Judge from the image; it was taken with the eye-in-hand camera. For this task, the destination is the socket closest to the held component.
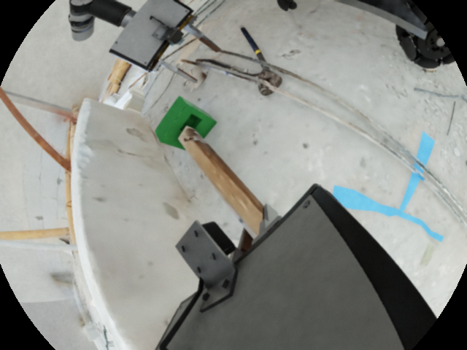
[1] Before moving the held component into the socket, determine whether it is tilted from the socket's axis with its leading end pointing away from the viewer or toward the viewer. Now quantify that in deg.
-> 3 deg away
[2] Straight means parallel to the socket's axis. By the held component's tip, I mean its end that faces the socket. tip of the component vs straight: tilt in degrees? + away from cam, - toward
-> +3°
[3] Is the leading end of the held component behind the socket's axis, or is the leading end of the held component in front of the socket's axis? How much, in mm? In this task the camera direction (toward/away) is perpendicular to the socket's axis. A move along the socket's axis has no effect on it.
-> Unclear from this view: somewhere between 1.0 mm behind and 11.0 mm behind. A closer look or another angle would help.
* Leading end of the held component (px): [186, 133]
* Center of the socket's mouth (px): [191, 124]
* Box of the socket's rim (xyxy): [179, 113, 202, 134]
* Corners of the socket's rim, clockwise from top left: [191, 113], [202, 119], [190, 134], [179, 129]
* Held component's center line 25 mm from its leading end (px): [192, 142]
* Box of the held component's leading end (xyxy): [177, 125, 195, 141]
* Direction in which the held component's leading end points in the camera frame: [-0.56, -0.67, 0.49]
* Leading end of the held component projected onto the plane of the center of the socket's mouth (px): [185, 132]
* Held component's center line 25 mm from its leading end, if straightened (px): [192, 142]
